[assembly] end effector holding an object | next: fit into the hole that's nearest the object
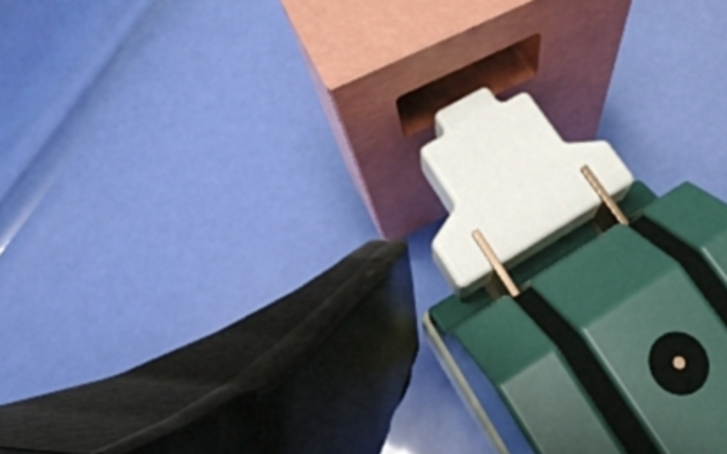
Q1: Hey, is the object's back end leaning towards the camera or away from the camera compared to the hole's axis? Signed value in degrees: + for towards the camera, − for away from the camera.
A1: -3
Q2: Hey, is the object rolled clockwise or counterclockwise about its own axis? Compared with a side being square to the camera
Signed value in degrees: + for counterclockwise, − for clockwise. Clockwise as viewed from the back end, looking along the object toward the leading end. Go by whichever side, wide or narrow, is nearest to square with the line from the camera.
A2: -16
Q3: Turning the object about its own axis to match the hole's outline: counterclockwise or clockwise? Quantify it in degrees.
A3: 2 degrees counterclockwise
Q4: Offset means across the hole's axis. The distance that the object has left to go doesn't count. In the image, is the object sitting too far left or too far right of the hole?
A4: Left
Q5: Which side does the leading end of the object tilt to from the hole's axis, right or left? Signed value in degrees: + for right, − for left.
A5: -3
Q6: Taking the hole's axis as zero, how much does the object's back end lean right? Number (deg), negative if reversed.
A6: +3
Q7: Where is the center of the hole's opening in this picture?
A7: (471, 85)
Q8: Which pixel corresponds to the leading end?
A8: (459, 109)
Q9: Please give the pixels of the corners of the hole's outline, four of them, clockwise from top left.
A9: (394, 98), (541, 31), (537, 75), (403, 138)
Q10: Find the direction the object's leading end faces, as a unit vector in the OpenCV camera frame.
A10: [-0.55, -0.77, 0.32]
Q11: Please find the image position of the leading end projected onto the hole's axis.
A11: (478, 97)
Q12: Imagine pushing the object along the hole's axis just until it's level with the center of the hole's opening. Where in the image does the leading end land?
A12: (452, 97)
